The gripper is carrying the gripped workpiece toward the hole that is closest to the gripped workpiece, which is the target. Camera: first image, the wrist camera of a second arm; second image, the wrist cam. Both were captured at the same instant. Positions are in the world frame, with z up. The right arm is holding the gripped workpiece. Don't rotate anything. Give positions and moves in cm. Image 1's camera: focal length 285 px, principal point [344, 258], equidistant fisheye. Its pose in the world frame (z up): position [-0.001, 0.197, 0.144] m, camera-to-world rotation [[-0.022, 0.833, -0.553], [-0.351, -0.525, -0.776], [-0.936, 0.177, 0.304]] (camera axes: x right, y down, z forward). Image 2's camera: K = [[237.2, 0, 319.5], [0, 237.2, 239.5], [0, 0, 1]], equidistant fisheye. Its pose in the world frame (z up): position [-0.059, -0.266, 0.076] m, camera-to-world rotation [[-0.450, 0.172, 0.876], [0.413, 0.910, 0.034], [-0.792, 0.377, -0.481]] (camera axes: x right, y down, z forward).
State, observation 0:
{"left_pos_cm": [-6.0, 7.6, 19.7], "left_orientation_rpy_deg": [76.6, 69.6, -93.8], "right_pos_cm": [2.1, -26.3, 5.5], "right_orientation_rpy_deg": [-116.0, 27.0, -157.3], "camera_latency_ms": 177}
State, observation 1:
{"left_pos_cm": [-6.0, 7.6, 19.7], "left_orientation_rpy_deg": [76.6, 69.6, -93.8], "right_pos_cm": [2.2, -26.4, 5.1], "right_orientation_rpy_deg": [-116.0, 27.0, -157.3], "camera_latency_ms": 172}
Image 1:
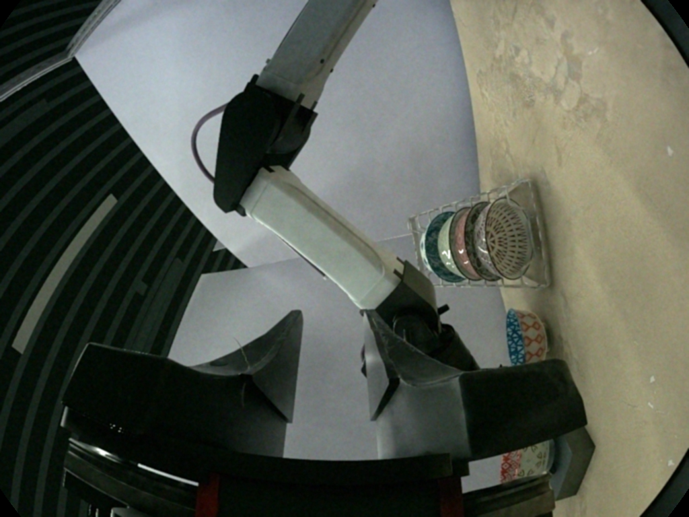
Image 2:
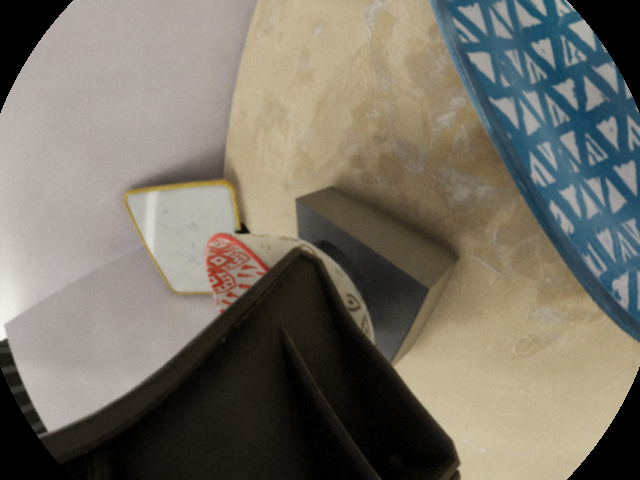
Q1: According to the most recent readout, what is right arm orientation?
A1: [-116.0, 27.0, -157.3]

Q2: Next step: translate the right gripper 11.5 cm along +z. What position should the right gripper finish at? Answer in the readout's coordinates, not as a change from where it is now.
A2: [2.2, -26.4, 16.6]
